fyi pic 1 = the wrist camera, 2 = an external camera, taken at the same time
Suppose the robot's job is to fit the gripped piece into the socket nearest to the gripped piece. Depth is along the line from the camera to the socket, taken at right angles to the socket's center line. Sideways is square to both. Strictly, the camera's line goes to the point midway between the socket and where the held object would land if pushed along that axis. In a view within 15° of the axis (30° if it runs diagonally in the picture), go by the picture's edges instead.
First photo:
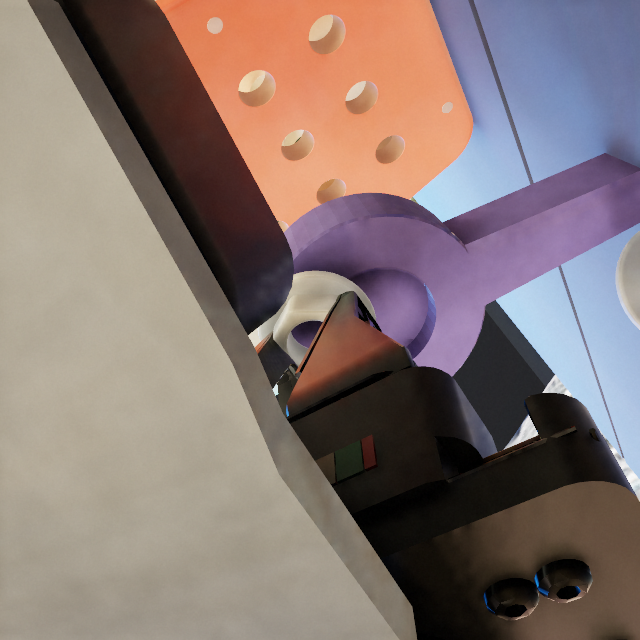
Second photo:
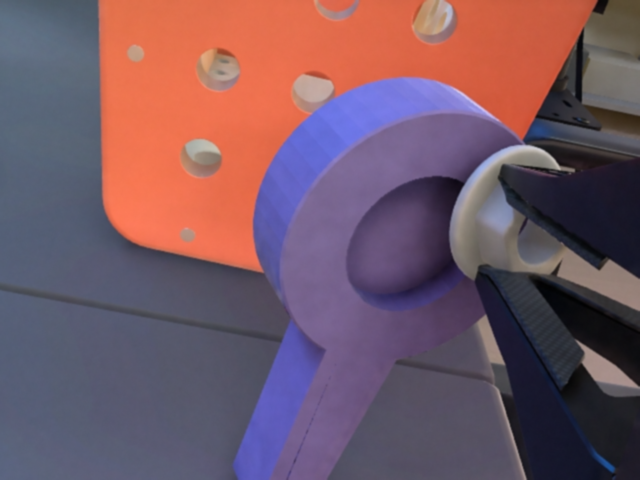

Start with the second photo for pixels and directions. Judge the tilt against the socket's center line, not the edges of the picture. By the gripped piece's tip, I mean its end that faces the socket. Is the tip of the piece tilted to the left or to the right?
The tip is tilted to the left.
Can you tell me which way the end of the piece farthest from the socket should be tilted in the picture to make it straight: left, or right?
Left
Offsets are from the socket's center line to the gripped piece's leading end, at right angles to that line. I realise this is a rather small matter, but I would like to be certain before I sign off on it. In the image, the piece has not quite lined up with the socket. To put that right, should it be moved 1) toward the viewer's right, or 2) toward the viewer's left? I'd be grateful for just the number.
2
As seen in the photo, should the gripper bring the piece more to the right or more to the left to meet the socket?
It should bring it more to the left.
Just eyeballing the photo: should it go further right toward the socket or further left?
It should go further left.
